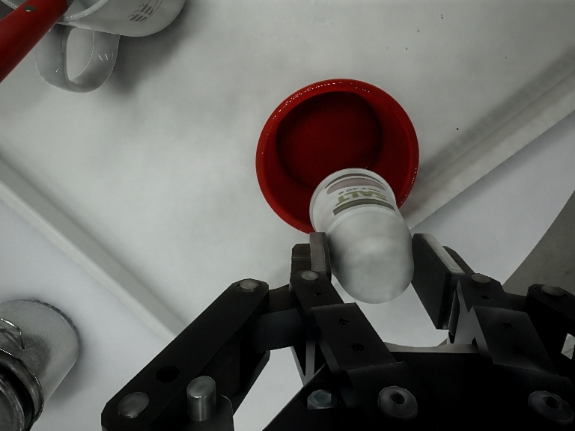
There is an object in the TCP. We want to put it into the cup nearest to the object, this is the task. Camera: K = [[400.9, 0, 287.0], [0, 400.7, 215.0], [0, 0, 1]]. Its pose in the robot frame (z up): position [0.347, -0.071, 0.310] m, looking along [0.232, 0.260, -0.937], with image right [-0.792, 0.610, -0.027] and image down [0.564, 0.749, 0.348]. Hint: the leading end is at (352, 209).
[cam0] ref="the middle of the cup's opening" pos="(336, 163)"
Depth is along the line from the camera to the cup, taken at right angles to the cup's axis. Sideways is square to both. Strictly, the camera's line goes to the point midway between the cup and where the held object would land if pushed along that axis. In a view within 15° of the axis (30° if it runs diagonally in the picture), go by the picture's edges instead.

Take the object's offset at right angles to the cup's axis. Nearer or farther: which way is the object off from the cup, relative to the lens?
Farther
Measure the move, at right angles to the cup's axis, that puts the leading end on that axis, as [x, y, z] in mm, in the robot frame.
[-6.3, -20.4, 0.0]
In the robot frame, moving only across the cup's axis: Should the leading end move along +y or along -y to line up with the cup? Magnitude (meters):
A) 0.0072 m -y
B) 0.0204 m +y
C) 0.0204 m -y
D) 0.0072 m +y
C
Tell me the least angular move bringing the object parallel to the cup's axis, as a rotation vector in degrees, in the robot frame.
[1, 0, 0]
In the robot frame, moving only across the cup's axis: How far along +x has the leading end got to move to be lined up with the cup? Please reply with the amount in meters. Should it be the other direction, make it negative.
-0.0063
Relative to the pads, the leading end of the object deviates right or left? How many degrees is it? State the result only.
0 degrees
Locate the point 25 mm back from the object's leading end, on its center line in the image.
(359, 227)
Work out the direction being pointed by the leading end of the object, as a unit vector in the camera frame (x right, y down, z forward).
[0.02, -0.36, 0.93]
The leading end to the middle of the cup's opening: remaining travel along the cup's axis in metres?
Hard to tell when looking along the axis: roughly 0.0110 to 0.0350 m. A look from the side would settle it.
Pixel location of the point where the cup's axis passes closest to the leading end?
(339, 172)
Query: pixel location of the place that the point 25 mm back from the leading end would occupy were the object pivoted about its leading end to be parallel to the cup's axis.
(358, 227)
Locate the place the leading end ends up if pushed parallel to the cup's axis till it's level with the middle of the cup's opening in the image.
(347, 198)
